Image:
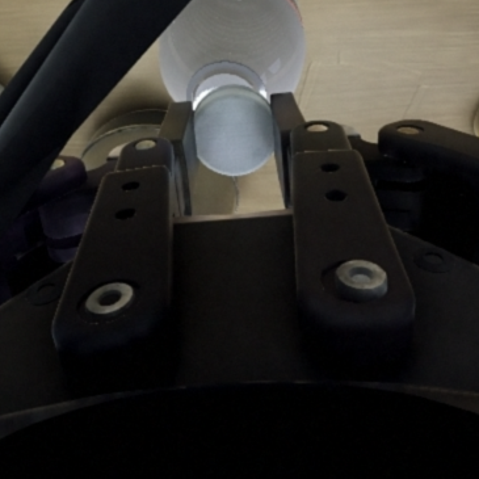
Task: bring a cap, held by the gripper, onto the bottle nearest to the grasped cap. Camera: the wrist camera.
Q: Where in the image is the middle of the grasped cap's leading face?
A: x=233, y=125

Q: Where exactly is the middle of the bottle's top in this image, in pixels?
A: x=224, y=114

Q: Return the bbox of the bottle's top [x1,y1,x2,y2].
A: [192, 86, 256, 141]

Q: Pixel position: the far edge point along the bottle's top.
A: x=221, y=141

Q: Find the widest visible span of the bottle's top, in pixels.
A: 65 px

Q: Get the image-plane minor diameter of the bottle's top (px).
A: 54 px

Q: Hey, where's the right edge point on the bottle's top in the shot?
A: x=256, y=118

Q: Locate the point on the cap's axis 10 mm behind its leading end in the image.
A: x=234, y=135

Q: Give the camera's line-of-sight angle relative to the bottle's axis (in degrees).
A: 32°

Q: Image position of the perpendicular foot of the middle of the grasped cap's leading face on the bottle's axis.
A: x=223, y=123

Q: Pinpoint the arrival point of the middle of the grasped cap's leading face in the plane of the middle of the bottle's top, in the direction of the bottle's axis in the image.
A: x=234, y=117

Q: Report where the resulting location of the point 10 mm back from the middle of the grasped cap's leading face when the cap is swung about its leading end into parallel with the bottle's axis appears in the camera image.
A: x=232, y=142

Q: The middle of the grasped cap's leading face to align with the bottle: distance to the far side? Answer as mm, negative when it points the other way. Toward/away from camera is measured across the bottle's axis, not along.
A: -0.4

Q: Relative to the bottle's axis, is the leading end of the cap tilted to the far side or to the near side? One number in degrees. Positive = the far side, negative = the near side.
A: 15

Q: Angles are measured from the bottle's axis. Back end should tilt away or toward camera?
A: away

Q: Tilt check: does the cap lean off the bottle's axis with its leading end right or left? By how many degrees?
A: left, 2°
